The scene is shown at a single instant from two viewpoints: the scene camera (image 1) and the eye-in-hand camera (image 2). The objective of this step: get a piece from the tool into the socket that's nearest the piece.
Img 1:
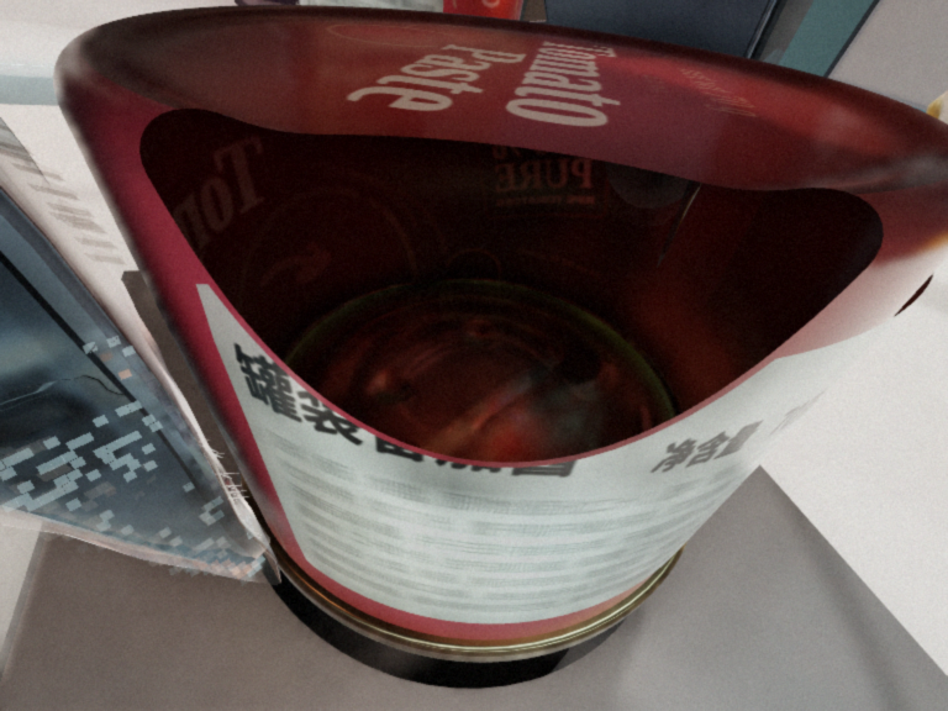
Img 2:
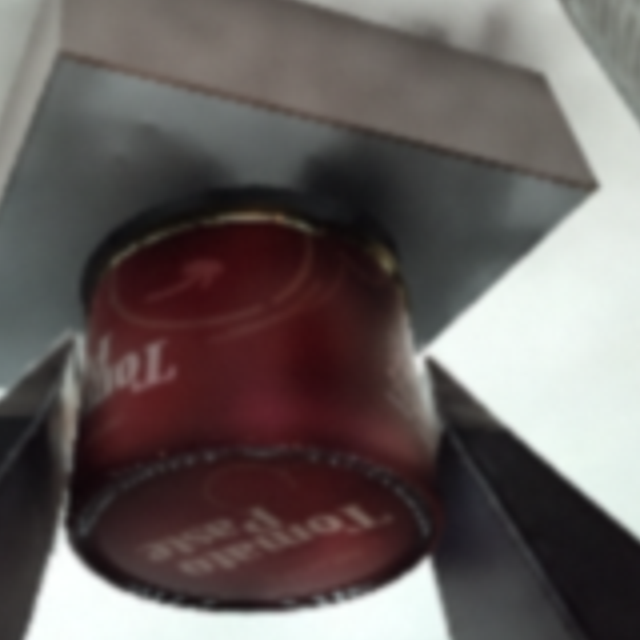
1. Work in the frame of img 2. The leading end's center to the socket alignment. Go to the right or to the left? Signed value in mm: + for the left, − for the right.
0.5

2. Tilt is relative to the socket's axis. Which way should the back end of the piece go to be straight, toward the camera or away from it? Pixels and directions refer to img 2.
Away from the camera, by 6°.

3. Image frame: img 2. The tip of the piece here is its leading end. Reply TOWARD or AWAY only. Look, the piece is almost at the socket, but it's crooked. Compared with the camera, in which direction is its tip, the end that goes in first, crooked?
AWAY

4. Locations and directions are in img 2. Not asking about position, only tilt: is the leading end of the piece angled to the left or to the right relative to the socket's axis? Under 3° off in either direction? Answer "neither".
right

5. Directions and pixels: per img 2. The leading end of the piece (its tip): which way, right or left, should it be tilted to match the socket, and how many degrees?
Left, 4°
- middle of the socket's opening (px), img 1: (465, 435)
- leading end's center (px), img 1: (474, 413)
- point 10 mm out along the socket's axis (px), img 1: (480, 387)
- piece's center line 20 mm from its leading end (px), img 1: (492, 282)
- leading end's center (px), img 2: (246, 310)
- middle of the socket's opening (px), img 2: (241, 287)
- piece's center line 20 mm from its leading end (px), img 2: (250, 417)
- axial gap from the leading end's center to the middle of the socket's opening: 4.6 mm
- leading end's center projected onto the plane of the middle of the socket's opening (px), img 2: (244, 287)
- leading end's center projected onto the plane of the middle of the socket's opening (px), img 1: (467, 433)

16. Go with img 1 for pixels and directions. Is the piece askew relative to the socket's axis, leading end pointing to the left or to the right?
right

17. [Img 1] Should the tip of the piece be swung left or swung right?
It should be swung left.
